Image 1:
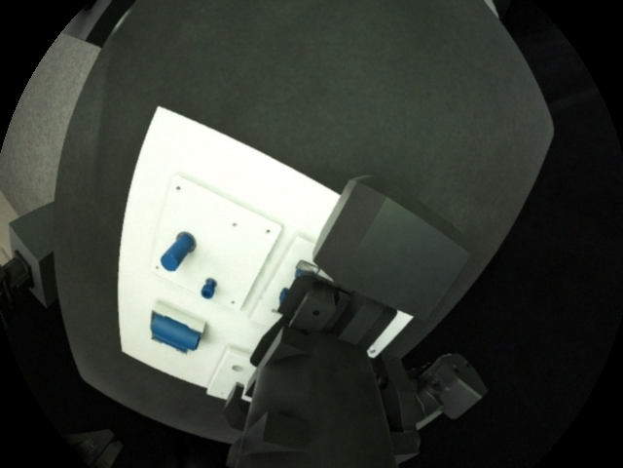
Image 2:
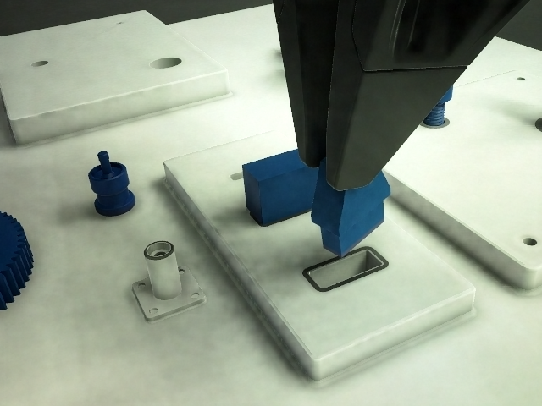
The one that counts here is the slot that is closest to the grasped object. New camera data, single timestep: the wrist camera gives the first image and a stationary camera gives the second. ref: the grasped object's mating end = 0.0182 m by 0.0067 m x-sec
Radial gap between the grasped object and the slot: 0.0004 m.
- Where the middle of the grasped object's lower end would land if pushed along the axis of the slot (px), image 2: [353, 259]
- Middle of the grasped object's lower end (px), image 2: [354, 234]
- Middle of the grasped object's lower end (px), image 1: [304, 273]
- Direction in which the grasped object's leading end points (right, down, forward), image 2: [0.16, 0.77, 0.62]
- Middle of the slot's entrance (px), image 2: [345, 267]
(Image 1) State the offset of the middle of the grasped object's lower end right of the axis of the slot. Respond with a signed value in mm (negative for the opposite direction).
-4
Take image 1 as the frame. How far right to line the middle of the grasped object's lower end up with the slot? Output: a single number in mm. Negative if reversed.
4
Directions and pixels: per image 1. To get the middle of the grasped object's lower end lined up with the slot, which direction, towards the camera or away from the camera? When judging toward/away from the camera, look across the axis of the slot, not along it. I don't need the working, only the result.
Away
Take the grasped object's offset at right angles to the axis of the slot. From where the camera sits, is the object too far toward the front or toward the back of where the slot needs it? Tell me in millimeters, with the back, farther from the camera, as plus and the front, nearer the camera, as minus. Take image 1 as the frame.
-1 mm
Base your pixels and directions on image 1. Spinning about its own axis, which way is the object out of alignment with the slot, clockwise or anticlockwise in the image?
It's out anticlockwise.
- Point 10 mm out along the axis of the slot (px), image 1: [309, 273]
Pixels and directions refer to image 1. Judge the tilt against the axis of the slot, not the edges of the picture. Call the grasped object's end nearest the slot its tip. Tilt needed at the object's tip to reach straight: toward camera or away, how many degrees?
Away, 2°
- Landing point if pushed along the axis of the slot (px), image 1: [303, 268]
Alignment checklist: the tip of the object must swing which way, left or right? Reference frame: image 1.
right
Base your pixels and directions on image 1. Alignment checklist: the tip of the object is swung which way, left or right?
left
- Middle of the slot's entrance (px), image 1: [308, 268]
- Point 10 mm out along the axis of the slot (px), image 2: [345, 239]
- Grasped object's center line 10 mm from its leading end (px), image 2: [351, 206]
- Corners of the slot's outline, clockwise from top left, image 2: [308, 272], [367, 249], [382, 263], [322, 287]
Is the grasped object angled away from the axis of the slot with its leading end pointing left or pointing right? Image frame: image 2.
Right
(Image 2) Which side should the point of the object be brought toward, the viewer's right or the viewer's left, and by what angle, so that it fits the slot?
The viewer's left, 4°
